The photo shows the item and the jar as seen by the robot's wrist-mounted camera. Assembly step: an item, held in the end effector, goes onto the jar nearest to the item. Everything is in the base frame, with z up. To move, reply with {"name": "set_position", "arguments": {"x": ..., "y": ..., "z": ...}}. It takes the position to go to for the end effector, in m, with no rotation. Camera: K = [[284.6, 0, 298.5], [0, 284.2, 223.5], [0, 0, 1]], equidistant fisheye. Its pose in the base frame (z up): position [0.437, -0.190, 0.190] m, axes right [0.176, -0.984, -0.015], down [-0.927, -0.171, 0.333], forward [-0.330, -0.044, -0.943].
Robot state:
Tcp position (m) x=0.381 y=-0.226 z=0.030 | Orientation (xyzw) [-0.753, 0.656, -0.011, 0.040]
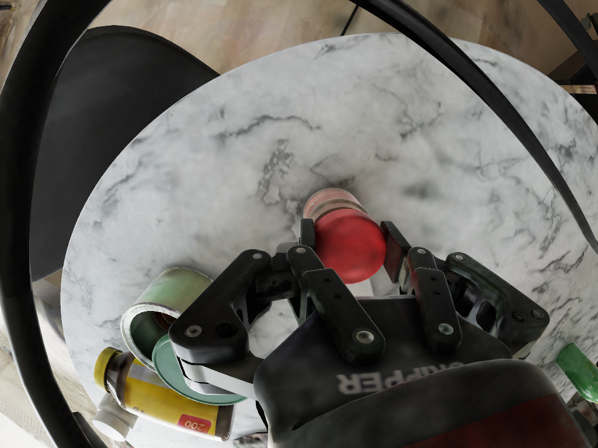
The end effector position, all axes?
x=0.381 y=-0.226 z=0.030

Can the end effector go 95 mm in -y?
{"name": "set_position", "arguments": {"x": 0.381, "y": -0.321, "z": 0.030}}
